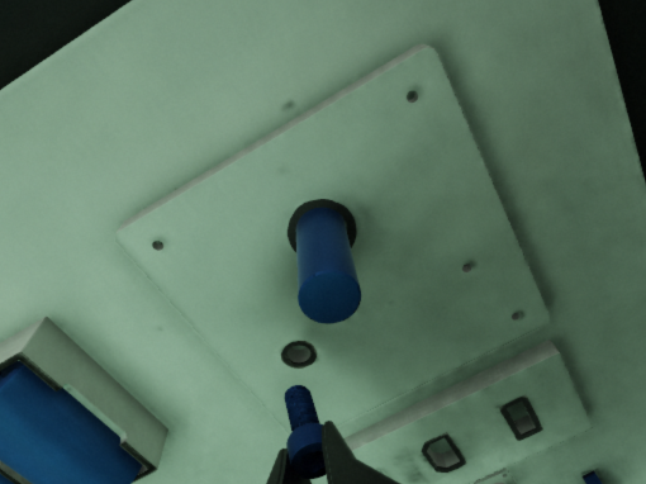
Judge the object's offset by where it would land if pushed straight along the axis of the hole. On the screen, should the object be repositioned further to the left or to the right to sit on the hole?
It should be repositioned further to the right.
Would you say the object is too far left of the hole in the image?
Yes
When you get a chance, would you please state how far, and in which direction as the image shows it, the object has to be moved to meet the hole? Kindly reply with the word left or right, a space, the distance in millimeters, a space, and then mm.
right 0.9 mm
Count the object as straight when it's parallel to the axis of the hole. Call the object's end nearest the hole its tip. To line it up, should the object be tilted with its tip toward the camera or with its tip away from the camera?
Tilt it 4.2° with its tip toward the camera.
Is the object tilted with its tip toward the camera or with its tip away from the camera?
It's tilted 4.2° with its tip away from the camera.
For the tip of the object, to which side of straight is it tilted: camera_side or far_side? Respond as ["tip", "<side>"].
["tip", "far_side"]
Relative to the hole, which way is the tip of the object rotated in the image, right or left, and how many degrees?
Left, 8.5 degrees
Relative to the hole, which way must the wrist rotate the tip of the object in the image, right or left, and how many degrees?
Right, 8.5 degrees
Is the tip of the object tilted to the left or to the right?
The tip is tilted to the left.
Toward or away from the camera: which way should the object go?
Away from the camera
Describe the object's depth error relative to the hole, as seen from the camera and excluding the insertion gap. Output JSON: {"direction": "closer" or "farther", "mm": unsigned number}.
{"direction": "closer", "mm": 7.0}
